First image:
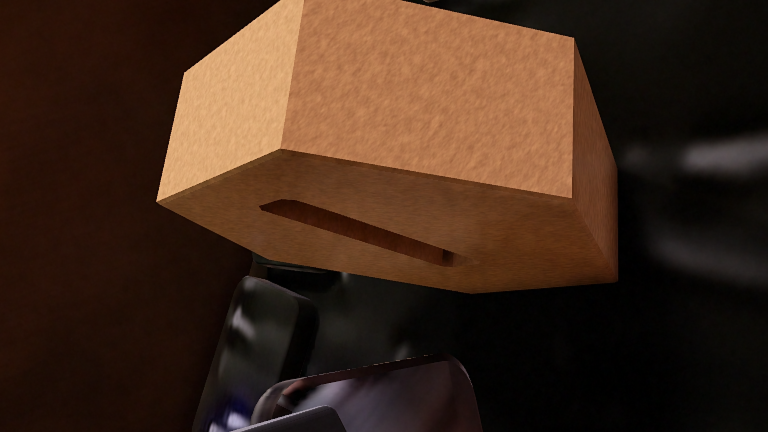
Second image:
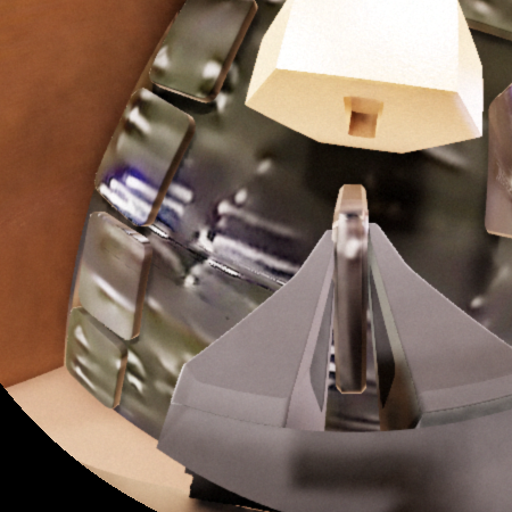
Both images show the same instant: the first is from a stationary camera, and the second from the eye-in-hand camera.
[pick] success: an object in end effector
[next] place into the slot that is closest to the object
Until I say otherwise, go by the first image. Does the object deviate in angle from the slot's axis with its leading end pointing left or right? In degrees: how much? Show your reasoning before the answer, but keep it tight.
Leading end at (367, 365)
10 mm back along its center line: (374, 409)
If it were straight, that would be at (362, 410)
The difference has a component of 12.2 px right
At about 4.4 px/mm, that's 12.2 / 4.4 = 2.8 mm
Its rear end leans asin(2.8 / 10) = 16° that way, so its leading end points left
=> left, 16 degrees
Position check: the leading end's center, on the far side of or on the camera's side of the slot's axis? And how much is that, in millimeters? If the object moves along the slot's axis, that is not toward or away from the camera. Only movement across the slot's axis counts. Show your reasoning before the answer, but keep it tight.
The first image: leading end at (367, 365), slot at (380, 238)
The second image: leading end at (351, 194), slot at (362, 122)
Let g be the gap along the axis, d the offset away from the first image's camera, and s the offset to the right in the first image
s ≈ 0.2 mm
In the first image it looks 29.6 mm out along the axis: 0.97 g + 0.25 d = 29.6
In the second image it looks -0.2 mm across the axis (right is positive): -0.76 d + 0.65 s = -0.2
Solving: g = 30.4 mm, d = 0.4 mm
=> far side, 0.4 mm
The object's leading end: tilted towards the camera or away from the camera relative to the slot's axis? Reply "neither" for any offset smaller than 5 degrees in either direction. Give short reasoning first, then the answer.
If it were straight, the object would be seen about 87° from end-on
It's seen about 90° from end-on
Its rear end leans 90 - 87 = 3° away from the camera, so its leading end points towards the camera
=> neither
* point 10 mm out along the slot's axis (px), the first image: (375, 278)
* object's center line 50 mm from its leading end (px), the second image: (352, 299)
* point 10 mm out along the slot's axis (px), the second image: (359, 145)
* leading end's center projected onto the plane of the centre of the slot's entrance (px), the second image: (362, 122)
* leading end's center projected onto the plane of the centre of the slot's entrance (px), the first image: (380, 238)
